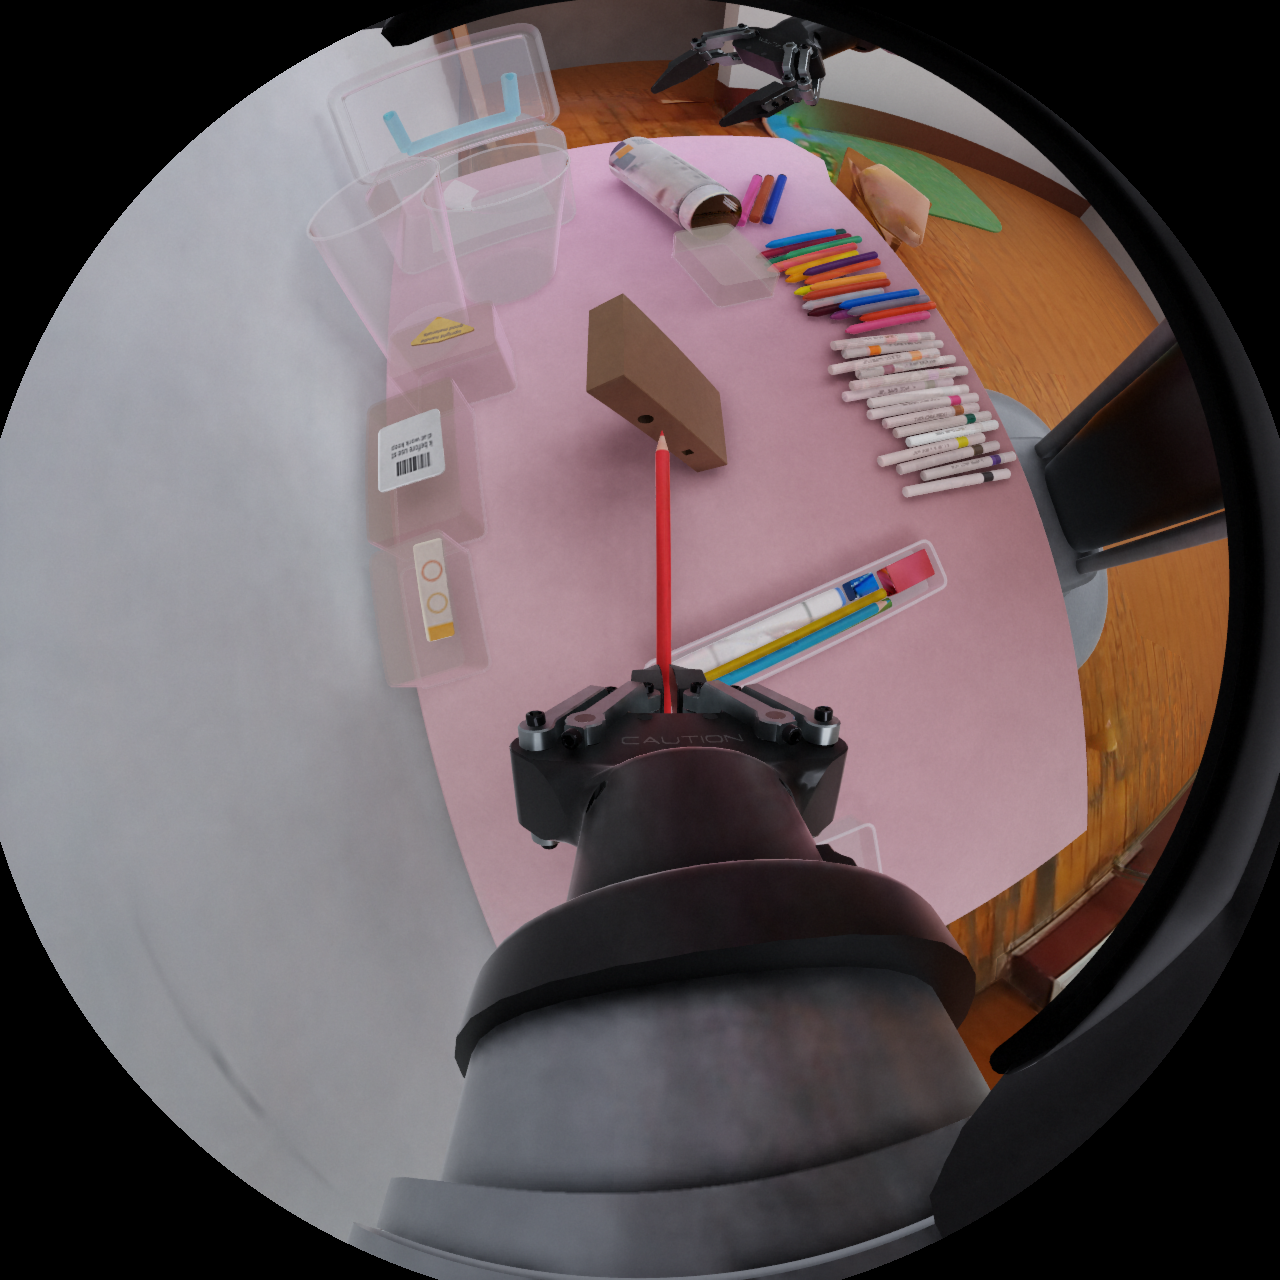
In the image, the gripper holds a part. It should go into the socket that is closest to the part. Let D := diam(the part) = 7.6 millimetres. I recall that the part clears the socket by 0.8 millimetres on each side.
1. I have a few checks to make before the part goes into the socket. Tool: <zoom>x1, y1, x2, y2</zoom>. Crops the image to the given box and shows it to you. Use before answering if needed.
<zoom>590, 370, 690, 470</zoom>
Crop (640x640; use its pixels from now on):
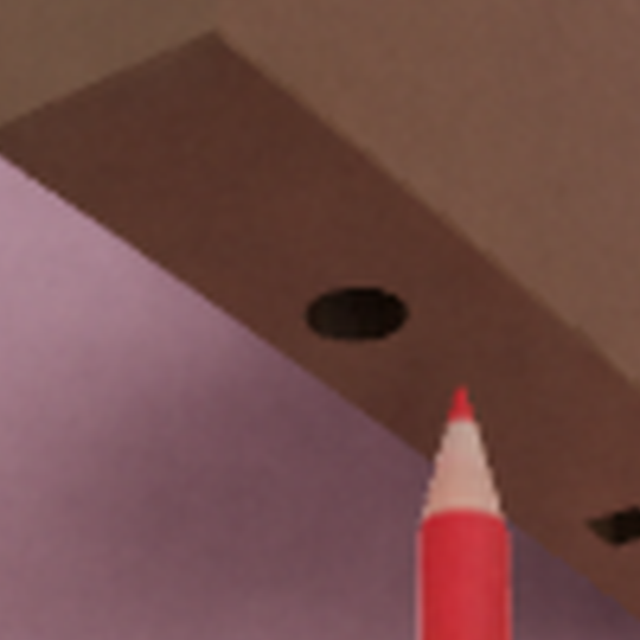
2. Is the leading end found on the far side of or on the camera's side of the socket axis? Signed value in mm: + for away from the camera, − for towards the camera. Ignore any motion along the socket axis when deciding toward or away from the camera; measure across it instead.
-2
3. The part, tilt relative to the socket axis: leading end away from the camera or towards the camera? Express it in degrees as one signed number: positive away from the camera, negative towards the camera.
-4
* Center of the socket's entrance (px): (356, 315)
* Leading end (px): (460, 390)
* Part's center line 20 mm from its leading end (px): (463, 601)
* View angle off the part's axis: 63 deg
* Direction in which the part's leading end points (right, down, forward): [0.00, -1.00, 0.02]
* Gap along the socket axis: 10 mm
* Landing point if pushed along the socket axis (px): (455, 296)
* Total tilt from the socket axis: 4 deg
